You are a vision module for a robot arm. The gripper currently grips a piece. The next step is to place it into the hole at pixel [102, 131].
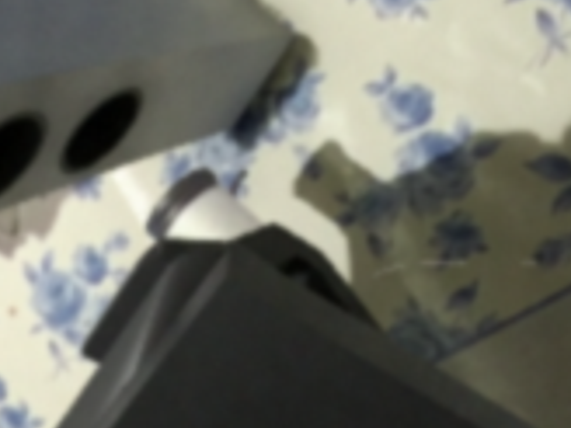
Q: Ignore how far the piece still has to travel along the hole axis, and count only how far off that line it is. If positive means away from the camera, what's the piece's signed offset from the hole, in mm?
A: +12 mm
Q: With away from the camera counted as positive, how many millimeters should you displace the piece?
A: -12 mm
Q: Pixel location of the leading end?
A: [176, 200]
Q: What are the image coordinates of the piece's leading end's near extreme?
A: [166, 190]
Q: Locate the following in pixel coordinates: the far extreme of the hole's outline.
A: [115, 144]
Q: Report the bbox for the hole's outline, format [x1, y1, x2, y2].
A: [65, 93, 137, 168]
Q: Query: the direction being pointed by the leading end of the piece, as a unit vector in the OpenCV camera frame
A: [-0.72, -0.67, 0.20]
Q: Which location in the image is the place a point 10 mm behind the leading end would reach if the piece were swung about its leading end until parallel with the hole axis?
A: [207, 229]
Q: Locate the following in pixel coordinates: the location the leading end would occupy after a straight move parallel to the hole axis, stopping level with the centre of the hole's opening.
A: [117, 144]
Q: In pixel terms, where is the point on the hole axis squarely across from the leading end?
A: [164, 190]
